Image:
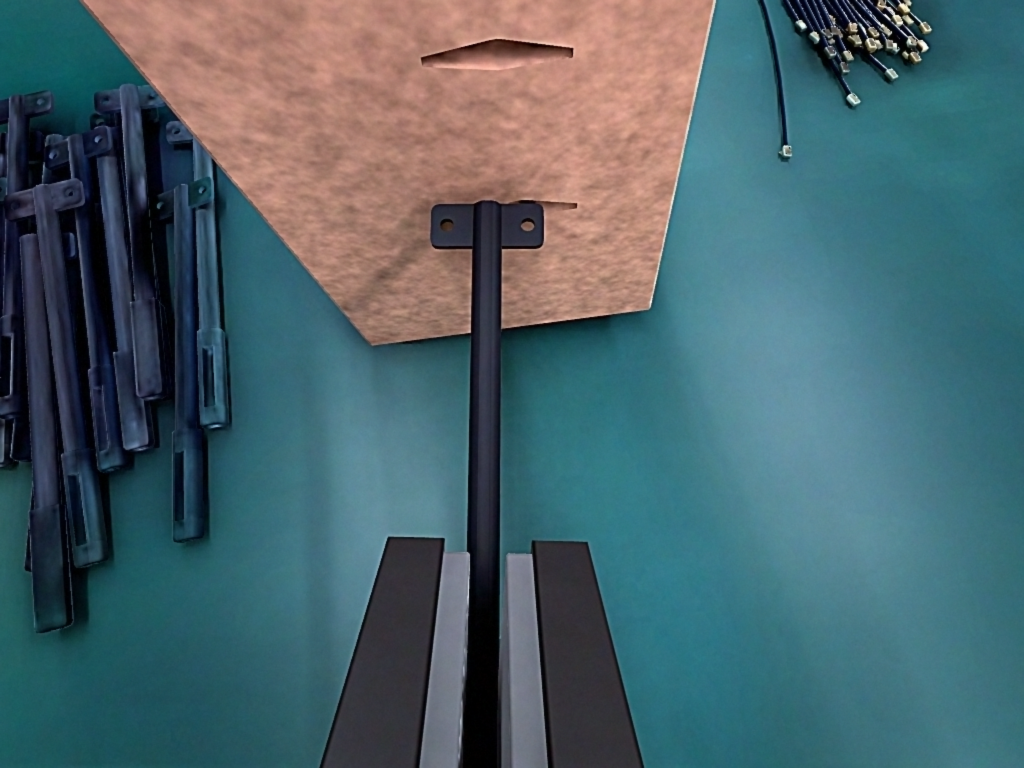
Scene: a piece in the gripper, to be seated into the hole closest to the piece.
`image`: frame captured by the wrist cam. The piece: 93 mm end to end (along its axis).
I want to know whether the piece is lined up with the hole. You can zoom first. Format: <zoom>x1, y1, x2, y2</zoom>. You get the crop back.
<zoom>210, 120, 730, 640</zoom>
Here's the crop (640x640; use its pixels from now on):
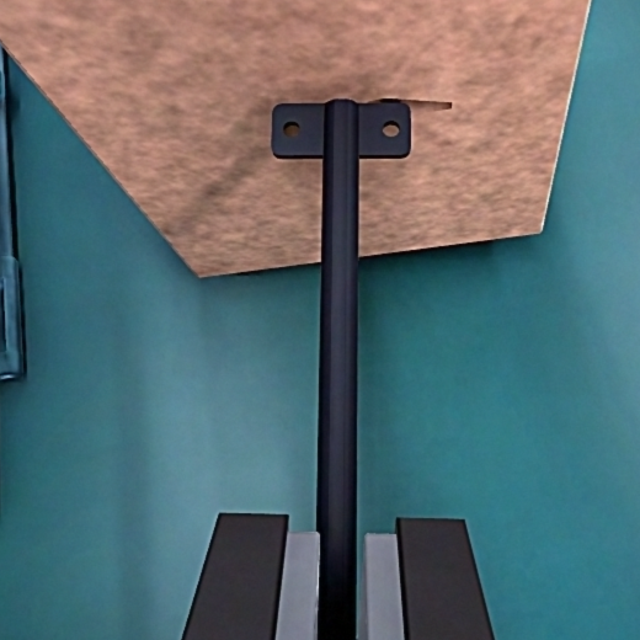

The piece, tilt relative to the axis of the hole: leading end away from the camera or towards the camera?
Towards

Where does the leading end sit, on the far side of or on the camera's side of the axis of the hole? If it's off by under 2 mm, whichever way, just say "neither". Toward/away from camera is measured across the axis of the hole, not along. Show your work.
Leading end at [341, 103], hole at [384, 108]
Gap along the axis ≈ 3.2 mm
Pushed straight in, it lands at [339, 84]
Its miss has a component of 28.9 px towards the camera
Scale that way ≈ 4.82 px/mm
Offset = 28.9 / 4.82 = 6.0 mm
Answer: Camera's side

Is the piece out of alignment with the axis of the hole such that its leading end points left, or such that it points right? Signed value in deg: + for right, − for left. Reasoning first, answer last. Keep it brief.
Leading end at [341, 103]
50 mm back along its center line: [336, 495]
If it were straight, that would be at [373, 489]
The difference has a component of 41.2 px left
At about 8.99 px/mm, that's 41.2 / 8.99 = 4.6 mm
Its rear end leans asin(4.6 / 50) = 5° that way, so its leading end points right
Answer: +5
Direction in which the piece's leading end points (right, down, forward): [0.00, -0.98, 0.21]
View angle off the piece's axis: 61 deg
